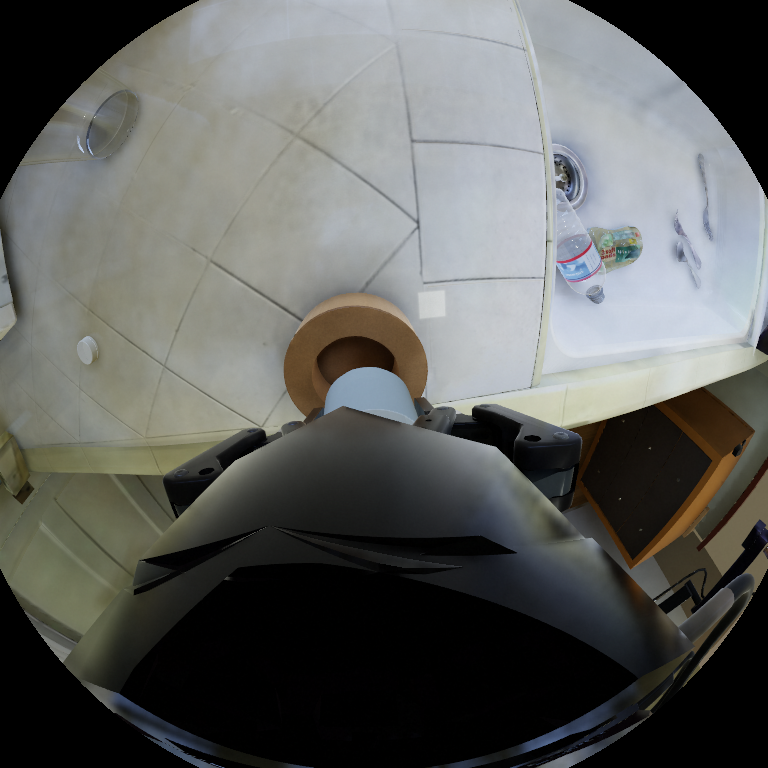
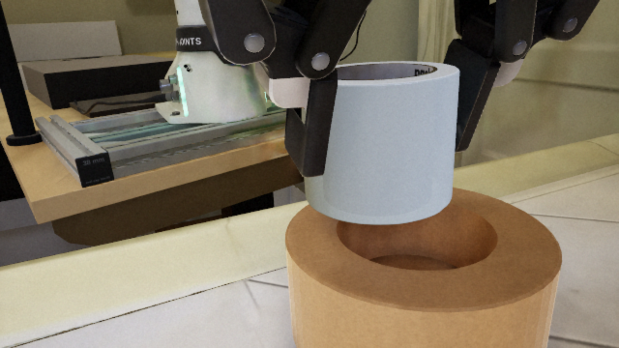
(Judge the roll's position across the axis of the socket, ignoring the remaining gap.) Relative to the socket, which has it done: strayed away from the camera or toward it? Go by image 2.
away

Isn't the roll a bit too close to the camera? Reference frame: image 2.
No

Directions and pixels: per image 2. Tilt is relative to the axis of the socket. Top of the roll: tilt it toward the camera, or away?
Away

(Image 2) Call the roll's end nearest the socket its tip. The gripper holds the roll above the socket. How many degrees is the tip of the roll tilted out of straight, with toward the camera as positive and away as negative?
-2°

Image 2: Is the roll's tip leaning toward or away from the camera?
It's leaning away from the camera.

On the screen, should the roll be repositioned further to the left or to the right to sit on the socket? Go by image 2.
It should be repositioned further to the right.
